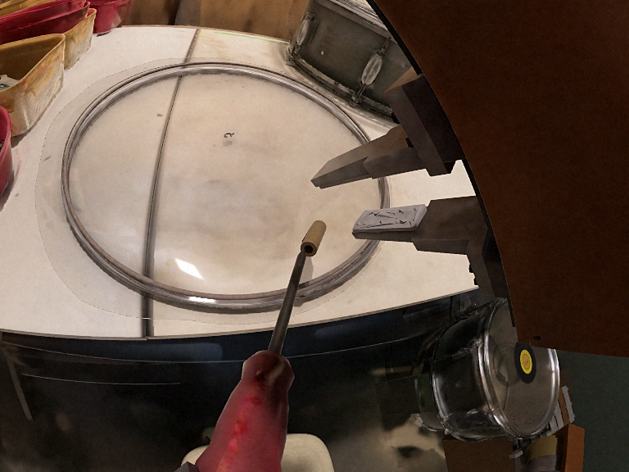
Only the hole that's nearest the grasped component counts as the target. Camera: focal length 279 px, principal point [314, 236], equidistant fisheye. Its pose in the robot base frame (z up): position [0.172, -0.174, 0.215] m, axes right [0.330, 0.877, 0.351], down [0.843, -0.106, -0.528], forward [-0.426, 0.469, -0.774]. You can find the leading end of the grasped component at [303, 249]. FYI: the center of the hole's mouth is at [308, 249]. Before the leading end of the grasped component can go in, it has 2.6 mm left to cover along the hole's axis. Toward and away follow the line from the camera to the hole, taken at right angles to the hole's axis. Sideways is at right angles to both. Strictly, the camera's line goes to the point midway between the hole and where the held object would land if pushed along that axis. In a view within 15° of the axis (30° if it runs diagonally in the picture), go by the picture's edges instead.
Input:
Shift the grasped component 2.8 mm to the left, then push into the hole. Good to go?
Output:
Not yet. That move goes the wrong way. Tilt the grasped component's back end 5.7° to the left, pivoting on its leading end. Move the grasped component 2.8 mm to the right. Then push it straight in.
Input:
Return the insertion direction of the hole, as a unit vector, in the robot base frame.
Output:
[-0.67, 0.64, -0.38]
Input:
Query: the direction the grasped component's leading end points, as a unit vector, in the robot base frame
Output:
[-0.74, 0.57, -0.37]
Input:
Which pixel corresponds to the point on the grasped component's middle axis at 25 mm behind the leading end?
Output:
[297, 270]
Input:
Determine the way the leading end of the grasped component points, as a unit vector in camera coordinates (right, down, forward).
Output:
[0.12, -0.49, 0.87]
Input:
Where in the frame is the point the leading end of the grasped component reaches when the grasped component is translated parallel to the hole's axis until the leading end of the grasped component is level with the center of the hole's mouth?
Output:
[304, 248]
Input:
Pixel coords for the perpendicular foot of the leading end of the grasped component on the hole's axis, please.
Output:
[307, 251]
